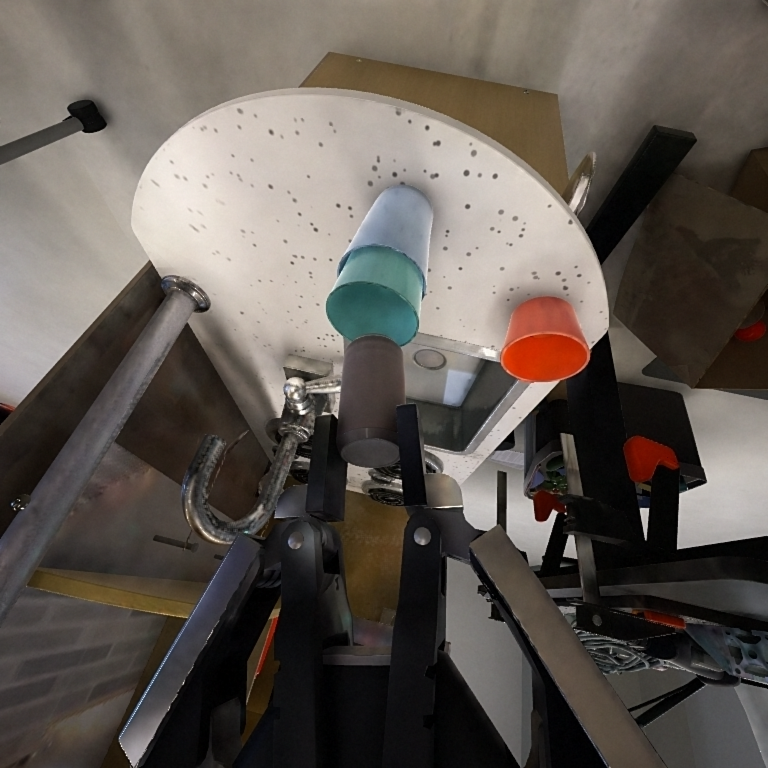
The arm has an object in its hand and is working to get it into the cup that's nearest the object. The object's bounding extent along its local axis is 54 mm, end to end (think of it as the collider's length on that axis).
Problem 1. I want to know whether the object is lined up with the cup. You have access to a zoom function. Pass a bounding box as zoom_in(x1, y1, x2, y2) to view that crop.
zoom_in(250, 250, 500, 500)
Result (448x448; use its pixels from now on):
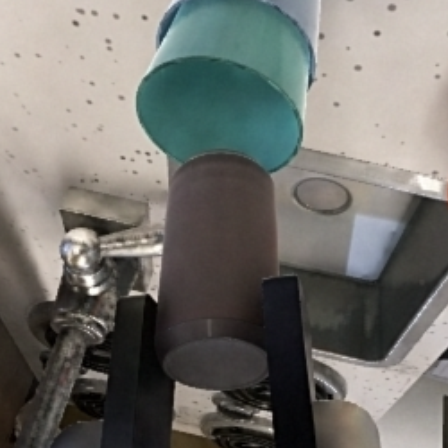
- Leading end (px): (222, 182)
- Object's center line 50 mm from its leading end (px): (218, 350)
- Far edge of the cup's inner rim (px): (205, 170)
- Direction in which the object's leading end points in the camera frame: [0.00, -0.78, 0.63]
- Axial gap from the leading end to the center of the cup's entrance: 19 mm
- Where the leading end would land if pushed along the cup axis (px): (237, 127)
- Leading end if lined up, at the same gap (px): (201, 177)

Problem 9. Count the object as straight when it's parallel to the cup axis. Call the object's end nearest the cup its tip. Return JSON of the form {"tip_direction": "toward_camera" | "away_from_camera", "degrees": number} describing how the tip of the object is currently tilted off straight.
{"tip_direction": "away_from_camera", "degrees": 9}

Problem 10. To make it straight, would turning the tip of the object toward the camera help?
Yes

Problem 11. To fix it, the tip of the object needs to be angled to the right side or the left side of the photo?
It needs to be angled to the right side.
